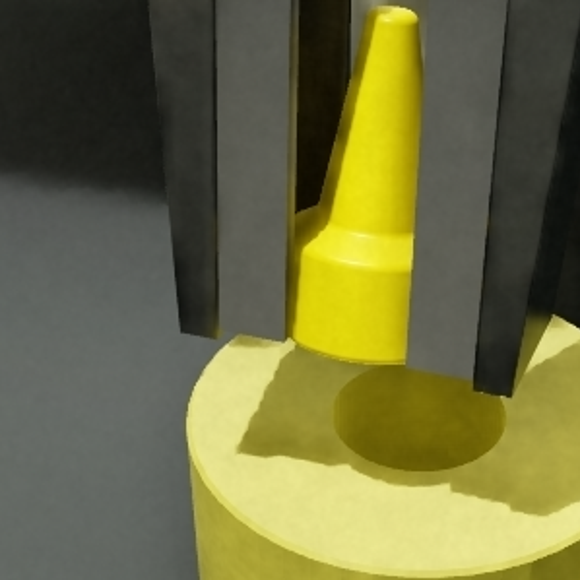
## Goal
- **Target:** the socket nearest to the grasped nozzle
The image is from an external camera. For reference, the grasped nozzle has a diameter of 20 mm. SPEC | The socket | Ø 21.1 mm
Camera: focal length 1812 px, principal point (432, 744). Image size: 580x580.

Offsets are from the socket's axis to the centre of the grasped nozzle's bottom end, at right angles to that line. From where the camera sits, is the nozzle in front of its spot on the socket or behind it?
in front

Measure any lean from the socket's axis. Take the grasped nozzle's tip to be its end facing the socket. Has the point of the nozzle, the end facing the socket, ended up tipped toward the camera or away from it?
Toward the camera

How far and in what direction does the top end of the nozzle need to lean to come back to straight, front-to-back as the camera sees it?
14° toward the camera

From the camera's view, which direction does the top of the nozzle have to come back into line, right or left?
Left

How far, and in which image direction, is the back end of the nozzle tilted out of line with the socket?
3° to the right

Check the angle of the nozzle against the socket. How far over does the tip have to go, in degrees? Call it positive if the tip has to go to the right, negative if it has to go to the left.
+3°

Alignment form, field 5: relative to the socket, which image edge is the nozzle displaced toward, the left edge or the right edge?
Left edge

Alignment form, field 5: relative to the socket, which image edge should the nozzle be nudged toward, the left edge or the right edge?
Right edge
